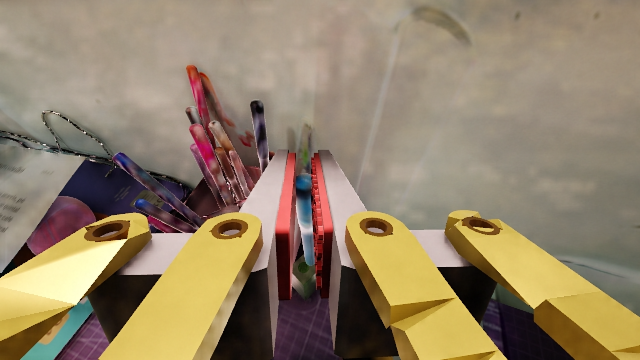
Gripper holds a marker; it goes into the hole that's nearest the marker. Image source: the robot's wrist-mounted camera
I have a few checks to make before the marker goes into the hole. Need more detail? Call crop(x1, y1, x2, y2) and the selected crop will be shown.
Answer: crop(270, 200, 370, 300)
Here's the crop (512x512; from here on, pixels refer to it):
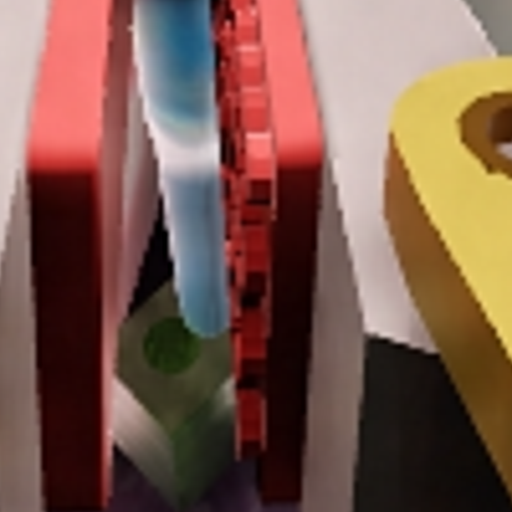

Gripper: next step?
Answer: Tilt the marker's top 4.9° further from the camera, pivoting on its leading end. Shift the marker 6.6 mm to the left. Then guide it straight in.

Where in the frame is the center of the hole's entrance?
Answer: [171, 345]

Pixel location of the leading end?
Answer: [210, 333]

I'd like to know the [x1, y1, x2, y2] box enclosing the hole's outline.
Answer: [143, 317, 200, 374]

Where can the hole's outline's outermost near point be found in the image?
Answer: [173, 374]

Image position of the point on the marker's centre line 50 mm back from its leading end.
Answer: [202, 231]

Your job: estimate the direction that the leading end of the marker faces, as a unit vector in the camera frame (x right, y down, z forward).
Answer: [-0.01, 0.56, 0.83]

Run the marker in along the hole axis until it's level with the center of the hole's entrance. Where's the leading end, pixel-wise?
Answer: [211, 343]

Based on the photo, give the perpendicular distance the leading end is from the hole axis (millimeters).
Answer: 6.6 mm
